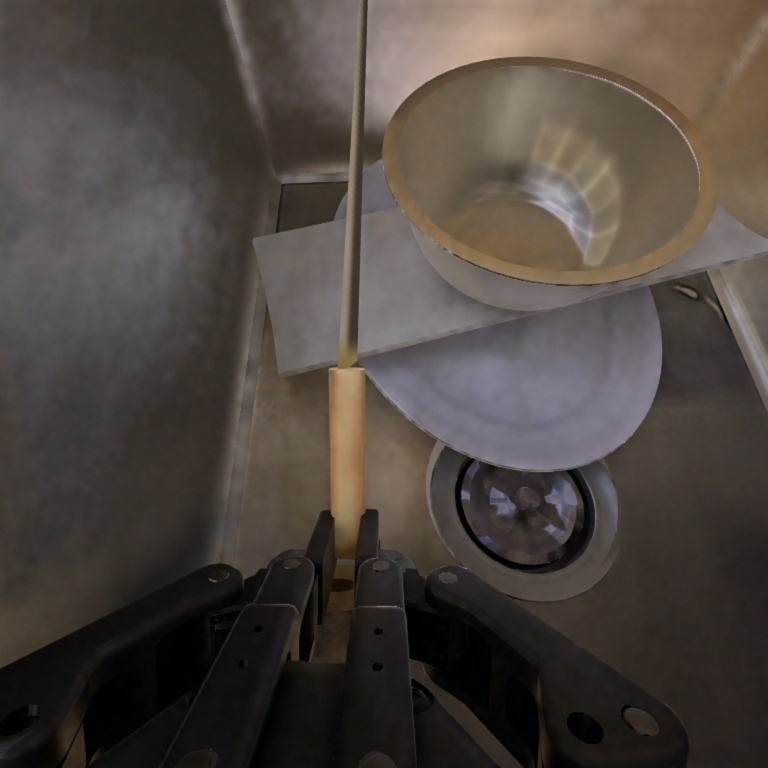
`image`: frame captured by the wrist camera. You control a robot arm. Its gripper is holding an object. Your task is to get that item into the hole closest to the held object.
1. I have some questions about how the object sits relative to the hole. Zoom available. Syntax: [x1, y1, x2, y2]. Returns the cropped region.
[260, 410, 460, 610]
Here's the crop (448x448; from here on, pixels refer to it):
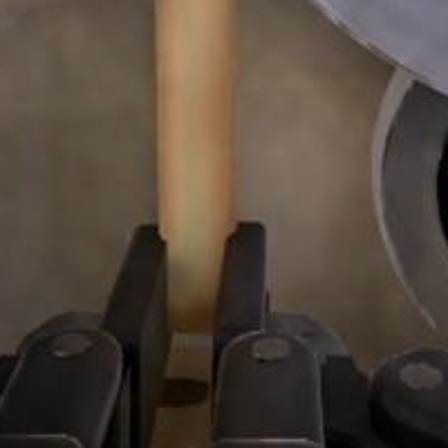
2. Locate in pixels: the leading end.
(198, 318)
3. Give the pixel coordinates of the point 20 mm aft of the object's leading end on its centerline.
(200, 208)
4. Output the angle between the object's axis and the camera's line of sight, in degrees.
59°
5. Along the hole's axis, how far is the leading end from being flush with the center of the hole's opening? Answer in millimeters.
10.8 mm
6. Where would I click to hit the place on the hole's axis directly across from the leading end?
(167, 324)
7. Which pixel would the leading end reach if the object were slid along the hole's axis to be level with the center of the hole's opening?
(198, 384)
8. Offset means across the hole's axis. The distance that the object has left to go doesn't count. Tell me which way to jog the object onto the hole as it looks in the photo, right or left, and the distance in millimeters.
Left, 5.3 millimeters
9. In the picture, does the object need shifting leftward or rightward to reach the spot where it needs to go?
It needs shifting leftward.
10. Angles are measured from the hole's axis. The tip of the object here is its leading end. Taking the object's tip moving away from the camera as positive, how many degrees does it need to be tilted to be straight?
-14°
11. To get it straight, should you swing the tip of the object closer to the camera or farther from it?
closer
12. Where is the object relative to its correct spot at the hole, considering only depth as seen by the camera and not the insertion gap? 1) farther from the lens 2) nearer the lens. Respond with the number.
1
